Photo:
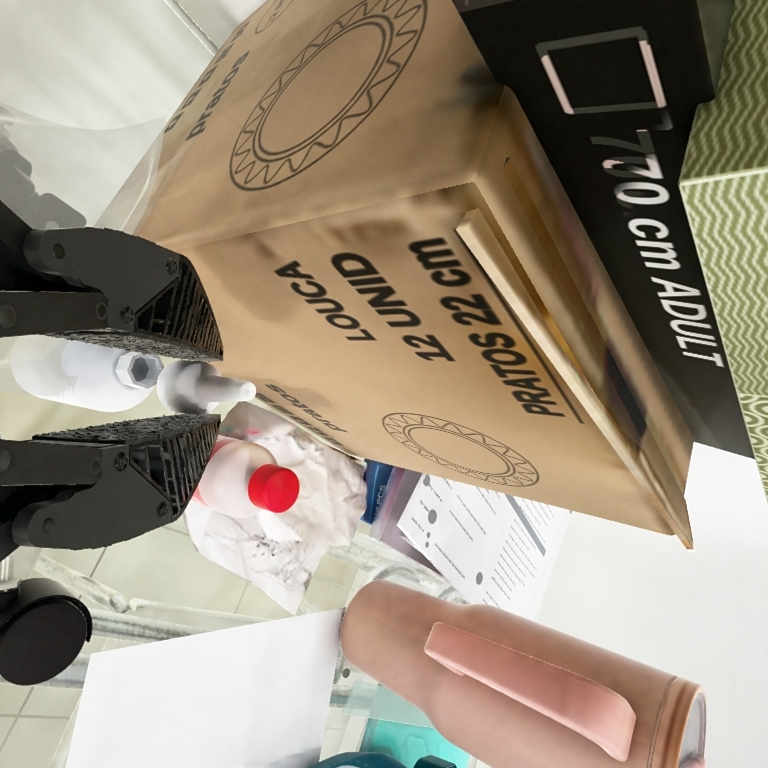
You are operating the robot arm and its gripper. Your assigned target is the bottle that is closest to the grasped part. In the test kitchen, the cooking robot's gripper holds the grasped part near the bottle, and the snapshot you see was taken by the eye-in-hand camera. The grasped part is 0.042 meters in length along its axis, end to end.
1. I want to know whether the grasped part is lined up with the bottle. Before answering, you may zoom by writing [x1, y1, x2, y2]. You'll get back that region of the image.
[80, 290, 250, 460]
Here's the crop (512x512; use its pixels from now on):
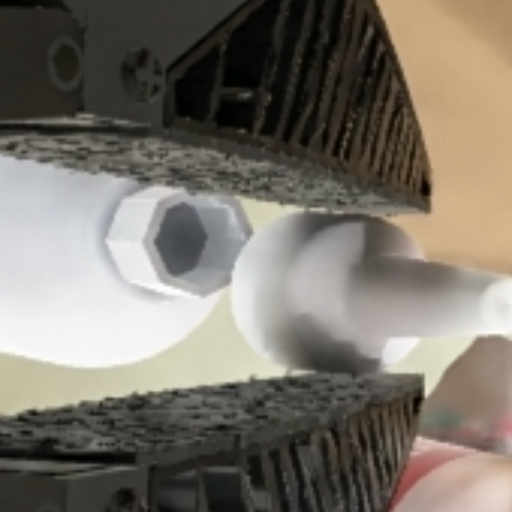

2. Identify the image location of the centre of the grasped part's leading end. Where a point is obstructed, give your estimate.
(304, 290)

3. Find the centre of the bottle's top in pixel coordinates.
(200, 241)

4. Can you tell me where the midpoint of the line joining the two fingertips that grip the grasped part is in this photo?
(393, 293)

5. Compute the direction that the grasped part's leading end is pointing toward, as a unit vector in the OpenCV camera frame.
[-0.76, -0.03, 0.65]

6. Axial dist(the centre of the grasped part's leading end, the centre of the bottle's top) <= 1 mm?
No

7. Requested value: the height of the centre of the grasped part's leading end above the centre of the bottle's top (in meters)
0.022 m

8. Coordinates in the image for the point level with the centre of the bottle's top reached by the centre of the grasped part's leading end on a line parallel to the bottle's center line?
(222, 281)

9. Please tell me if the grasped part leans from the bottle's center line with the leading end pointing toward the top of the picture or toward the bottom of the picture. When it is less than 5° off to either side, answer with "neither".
neither

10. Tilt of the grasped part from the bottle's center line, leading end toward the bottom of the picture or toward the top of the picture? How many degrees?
Down, 1°

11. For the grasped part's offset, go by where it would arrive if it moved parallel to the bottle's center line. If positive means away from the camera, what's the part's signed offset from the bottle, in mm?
+3 mm

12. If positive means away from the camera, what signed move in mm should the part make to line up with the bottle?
-3 mm
